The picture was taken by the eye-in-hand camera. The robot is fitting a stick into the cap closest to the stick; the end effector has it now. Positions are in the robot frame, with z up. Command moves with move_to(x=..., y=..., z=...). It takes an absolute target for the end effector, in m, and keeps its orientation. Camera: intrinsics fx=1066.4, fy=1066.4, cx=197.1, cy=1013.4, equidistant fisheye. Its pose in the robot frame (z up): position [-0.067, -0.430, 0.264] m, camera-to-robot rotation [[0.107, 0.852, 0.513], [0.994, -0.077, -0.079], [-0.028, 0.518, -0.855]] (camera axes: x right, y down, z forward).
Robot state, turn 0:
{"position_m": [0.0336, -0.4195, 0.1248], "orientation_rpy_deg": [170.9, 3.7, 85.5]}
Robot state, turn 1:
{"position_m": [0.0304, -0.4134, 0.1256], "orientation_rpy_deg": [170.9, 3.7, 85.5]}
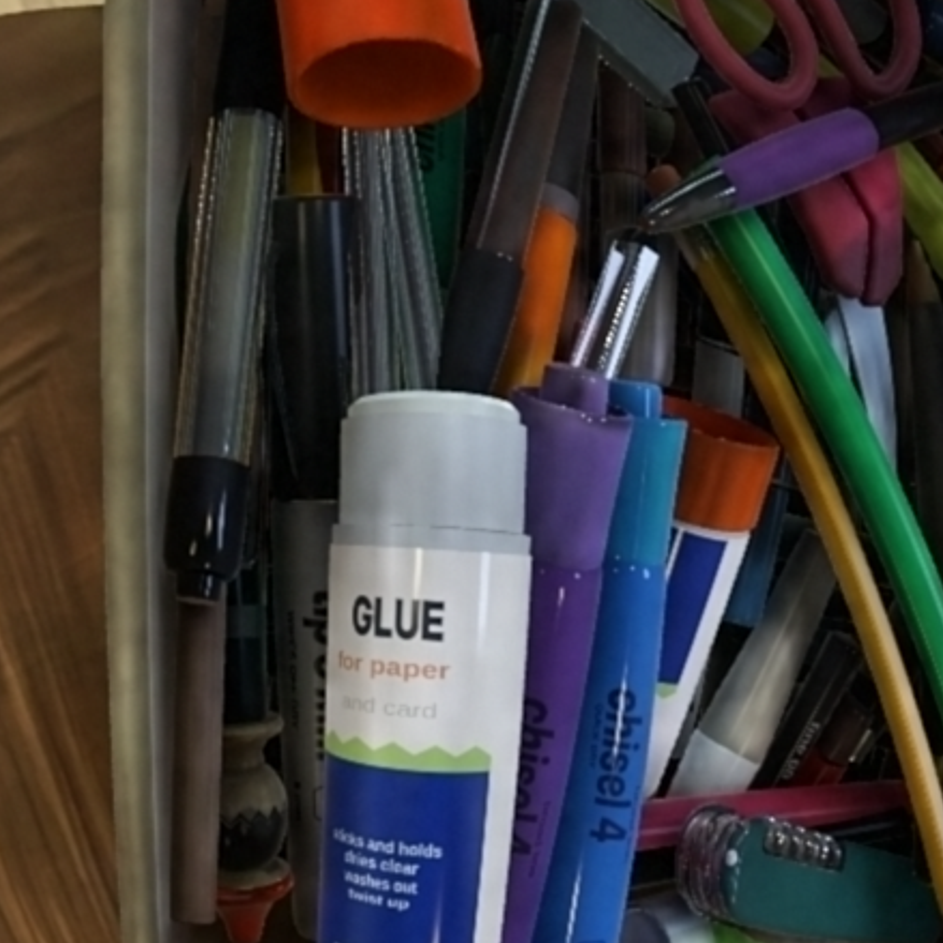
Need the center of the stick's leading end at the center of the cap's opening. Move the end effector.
move_to(x=-0.0195, y=-0.4129, z=0.1110)
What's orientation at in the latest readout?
[170.9, 3.7, 85.5]
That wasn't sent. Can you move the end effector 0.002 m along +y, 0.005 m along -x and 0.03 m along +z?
move_to(x=0.0254, y=-0.4114, z=0.1556)
